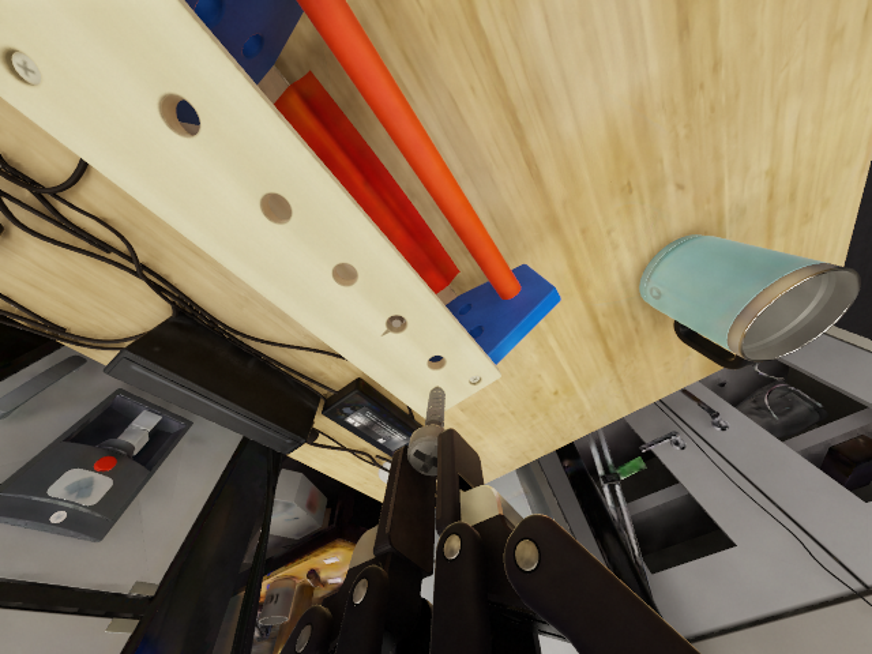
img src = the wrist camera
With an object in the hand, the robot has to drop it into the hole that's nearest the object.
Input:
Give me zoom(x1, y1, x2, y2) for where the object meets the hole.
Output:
zoom(350, 330, 500, 480)
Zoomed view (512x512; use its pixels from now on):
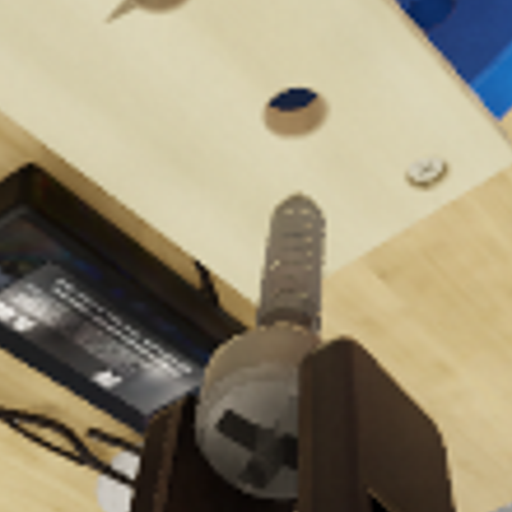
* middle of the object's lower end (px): (299, 206)
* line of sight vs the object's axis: 32°
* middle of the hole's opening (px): (295, 114)
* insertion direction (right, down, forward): [-0.13, -0.53, 0.84]
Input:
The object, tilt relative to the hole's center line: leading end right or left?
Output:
right
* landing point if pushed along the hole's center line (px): (280, 102)
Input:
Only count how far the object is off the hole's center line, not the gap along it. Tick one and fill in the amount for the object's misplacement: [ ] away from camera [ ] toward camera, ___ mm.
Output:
Toward camera, 3.7 mm
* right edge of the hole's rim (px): (326, 108)
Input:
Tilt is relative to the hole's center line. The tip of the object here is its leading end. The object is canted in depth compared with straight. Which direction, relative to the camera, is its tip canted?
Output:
Away from the camera
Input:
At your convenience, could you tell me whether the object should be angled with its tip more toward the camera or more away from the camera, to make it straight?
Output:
Toward
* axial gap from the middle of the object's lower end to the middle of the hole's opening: 27.9 mm
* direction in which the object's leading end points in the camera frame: [0.06, -0.32, 0.95]
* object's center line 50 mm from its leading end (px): (276, 443)
